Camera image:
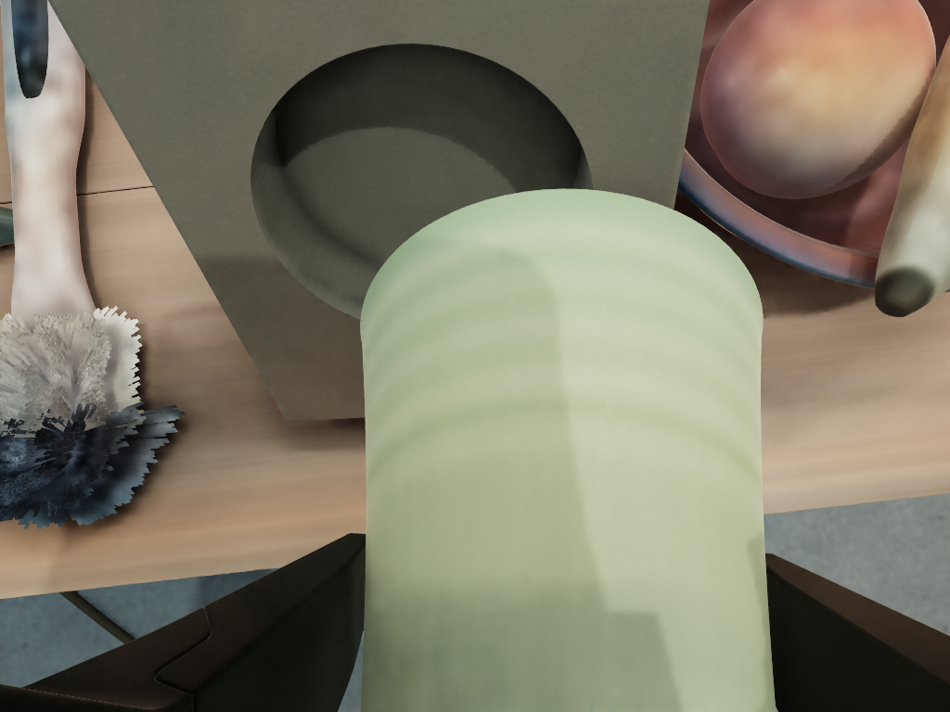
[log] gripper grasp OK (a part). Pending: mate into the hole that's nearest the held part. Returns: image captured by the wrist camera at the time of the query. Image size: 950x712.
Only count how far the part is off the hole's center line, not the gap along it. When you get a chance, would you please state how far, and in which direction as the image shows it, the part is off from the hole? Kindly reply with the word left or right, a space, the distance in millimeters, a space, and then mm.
right 28.8 mm

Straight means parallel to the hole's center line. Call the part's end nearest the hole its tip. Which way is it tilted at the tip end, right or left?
right

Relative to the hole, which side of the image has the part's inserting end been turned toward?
Right

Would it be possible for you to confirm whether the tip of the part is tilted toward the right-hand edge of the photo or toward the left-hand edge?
It is tilted toward the right-hand edge.

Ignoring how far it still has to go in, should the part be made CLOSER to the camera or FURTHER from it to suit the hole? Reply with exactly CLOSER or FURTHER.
CLOSER

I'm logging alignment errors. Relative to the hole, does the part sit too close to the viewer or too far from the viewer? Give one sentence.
It sits too far from the viewer.
